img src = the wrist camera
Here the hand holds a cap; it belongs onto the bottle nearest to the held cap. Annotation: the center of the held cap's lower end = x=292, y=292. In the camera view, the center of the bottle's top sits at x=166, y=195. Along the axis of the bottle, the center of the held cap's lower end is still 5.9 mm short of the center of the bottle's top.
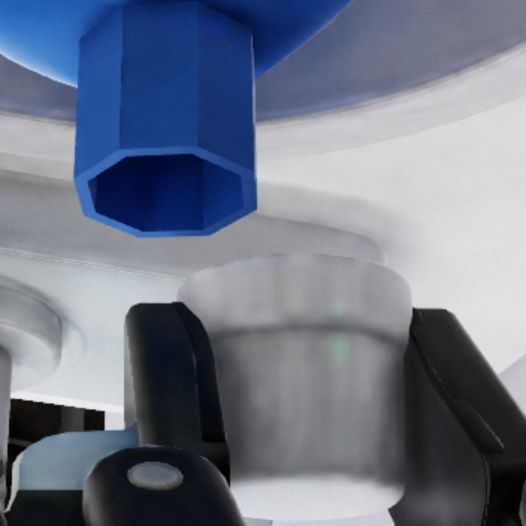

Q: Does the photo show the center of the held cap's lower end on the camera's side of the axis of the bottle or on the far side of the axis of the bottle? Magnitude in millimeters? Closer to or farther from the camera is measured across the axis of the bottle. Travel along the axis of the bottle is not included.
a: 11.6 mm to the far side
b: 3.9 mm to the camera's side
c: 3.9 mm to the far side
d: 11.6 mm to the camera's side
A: a
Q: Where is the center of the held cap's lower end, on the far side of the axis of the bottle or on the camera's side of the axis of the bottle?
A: Far side
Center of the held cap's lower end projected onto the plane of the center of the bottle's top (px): x=290, y=245
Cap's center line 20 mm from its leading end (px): x=298, y=473
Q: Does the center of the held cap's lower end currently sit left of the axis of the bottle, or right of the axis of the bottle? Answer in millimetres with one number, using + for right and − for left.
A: 13.2
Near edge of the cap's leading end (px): x=296, y=251
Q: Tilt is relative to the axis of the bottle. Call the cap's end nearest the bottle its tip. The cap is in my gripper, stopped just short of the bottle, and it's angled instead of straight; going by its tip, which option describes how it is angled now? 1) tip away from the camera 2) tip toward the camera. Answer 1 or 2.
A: 2
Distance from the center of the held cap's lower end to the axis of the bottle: 17.6 mm
